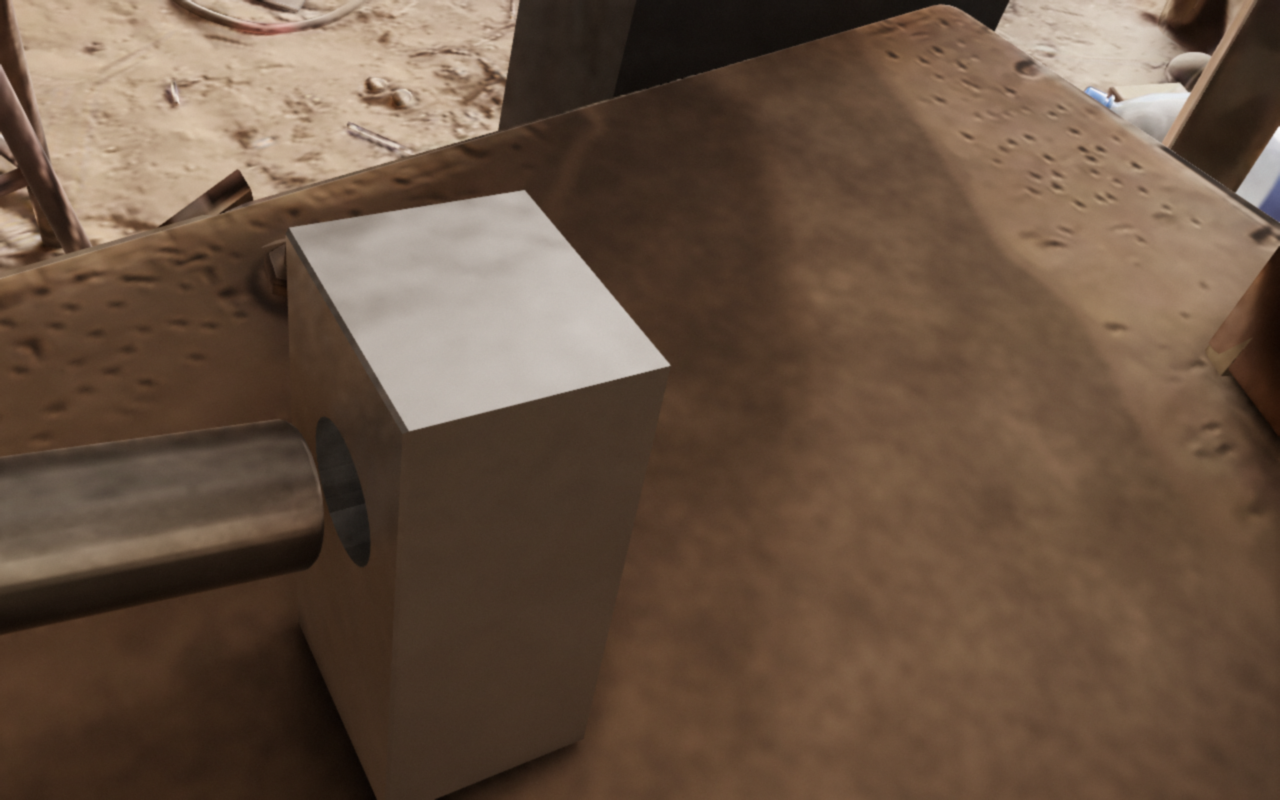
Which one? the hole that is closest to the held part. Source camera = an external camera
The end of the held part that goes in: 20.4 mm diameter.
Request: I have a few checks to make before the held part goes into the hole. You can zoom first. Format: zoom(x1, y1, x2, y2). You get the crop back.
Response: zoom(0, 190, 610, 800)
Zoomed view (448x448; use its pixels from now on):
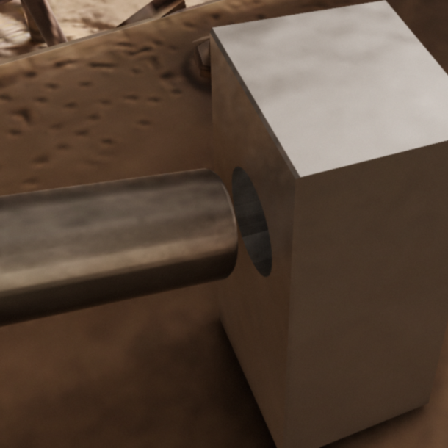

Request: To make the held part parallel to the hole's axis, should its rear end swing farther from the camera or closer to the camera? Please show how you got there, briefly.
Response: If it were straight, the held part would be seen about 78° from end-on
It's seen about 71° from end-on
Its rear end leans 78 - 71 = 7° closer to the camera, so its leading end points farther from the camera
So: Farther

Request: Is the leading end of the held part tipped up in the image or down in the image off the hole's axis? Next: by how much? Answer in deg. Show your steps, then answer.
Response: Leading end at (216, 223)
30 mm back along its center line: (34, 255)
If it were straight, that would be at (35, 271)
The difference has a component of 15.6 px up in the image
At about 6.21 px/mm, that's 15.6 / 6.21 = 2.5 mm
Its rear end leans asin(2.5 / 30) = 5° that way, so its leading end points down in the image
So: 5° down
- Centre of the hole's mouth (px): (251, 221)
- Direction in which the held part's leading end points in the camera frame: [0.80, -0.12, 0.59]
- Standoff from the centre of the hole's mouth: 6.6 mm
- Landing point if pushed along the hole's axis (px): (252, 213)
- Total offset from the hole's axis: 2.6 mm
